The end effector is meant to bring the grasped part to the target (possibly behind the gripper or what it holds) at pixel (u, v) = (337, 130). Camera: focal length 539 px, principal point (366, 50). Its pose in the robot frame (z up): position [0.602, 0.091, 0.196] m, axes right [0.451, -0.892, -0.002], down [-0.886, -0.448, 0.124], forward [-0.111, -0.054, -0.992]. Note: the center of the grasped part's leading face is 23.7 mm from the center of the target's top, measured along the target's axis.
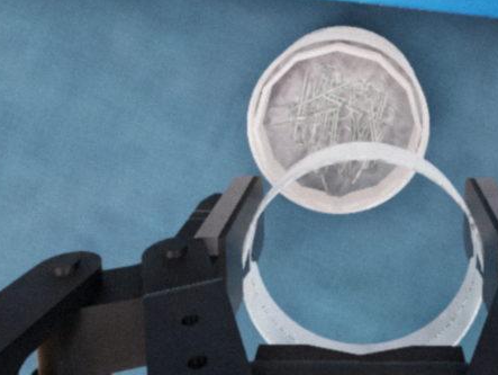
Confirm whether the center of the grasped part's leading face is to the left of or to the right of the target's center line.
right
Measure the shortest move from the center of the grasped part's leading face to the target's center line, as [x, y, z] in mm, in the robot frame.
[18.4, 18.1, 0.0]
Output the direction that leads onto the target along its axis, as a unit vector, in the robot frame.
[0.00, 0.00, -1.00]
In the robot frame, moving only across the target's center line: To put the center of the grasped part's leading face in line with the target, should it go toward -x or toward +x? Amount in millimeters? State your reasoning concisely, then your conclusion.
Move to the right ≈ -10.0 mm, along [0.37, -0.93, 0.00]
Move further from the camera ≈ -23.8 mm, along [-0.93, -0.37, 0.00]
x: -10.0 × 0.37 + -23.8 × -0.93 = 18.4 mm
=> +x, 18.4 mm
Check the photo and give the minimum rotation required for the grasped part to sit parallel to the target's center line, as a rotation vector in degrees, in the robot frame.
[-1, 2, 0]
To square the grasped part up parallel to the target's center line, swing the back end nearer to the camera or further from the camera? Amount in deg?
nearer, 2 degrees
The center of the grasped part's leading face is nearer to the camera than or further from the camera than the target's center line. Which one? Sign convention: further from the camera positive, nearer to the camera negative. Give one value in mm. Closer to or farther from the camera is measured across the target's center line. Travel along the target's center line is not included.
23.8
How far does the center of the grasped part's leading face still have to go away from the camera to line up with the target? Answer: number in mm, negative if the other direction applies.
-23.8
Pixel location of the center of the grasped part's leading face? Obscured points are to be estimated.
(363, 246)
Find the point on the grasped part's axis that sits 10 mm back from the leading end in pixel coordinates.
(363, 267)
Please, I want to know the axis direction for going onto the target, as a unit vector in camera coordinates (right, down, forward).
[0.00, -0.12, 0.99]
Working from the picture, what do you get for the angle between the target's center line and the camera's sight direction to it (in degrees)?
16 degrees
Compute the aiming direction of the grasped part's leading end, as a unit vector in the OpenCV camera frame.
[0.00, -0.16, 0.99]
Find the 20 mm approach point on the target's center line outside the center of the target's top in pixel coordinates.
(333, 150)
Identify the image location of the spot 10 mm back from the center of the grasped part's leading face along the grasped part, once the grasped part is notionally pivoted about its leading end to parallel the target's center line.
(362, 266)
